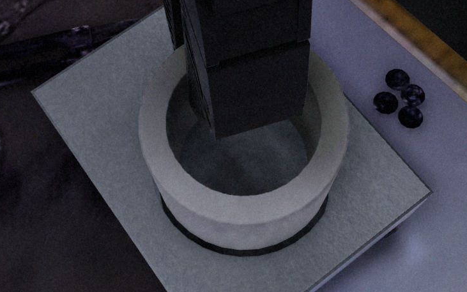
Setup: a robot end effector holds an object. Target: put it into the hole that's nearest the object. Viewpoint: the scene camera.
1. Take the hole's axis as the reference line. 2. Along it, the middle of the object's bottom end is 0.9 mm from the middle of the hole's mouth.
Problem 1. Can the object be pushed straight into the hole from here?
Yes. It's lined up and straight, so slide it straight in.
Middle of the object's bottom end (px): (243, 161)
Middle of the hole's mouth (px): (243, 162)
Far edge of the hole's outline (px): (242, 77)
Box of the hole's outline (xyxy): [151, 77, 337, 256]
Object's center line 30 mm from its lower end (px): (243, 135)
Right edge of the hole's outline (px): (336, 162)
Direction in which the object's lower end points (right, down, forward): [0.05, 0.38, 0.92]
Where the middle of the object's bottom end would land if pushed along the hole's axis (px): (243, 162)
